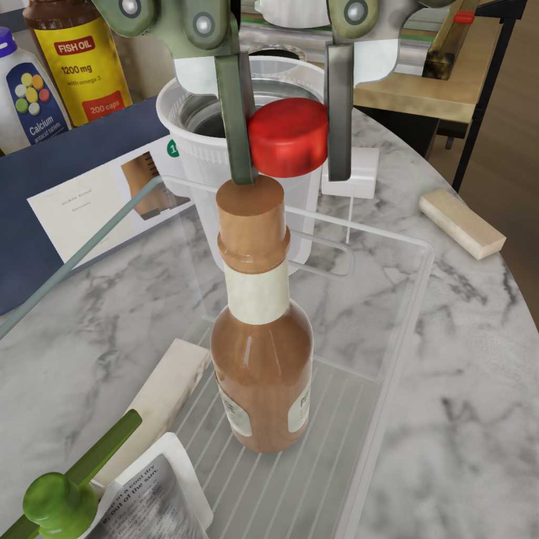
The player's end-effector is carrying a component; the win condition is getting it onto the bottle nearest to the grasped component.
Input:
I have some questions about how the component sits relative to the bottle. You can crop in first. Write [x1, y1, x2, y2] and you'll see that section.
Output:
[180, 40, 400, 260]
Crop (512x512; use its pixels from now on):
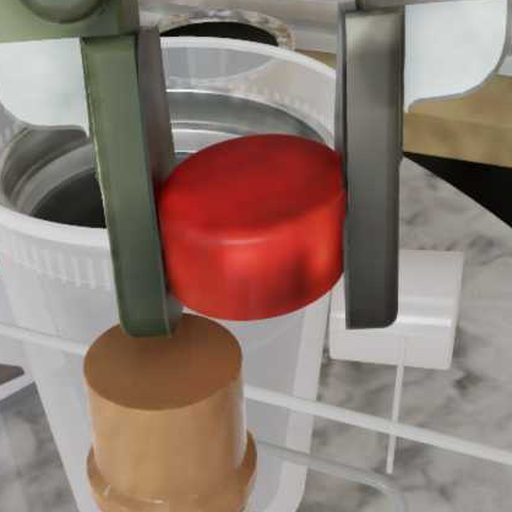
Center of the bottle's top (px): (161, 358)
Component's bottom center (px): (256, 264)
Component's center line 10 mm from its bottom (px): (249, 195)
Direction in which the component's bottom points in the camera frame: [0.12, 0.66, 0.74]
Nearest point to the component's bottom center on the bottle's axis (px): (154, 286)
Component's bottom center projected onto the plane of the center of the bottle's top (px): (257, 335)

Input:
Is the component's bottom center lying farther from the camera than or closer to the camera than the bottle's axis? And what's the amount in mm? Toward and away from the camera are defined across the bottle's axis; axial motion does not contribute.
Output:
3.7 mm farther

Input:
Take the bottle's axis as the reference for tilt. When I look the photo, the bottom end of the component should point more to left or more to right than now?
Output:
left
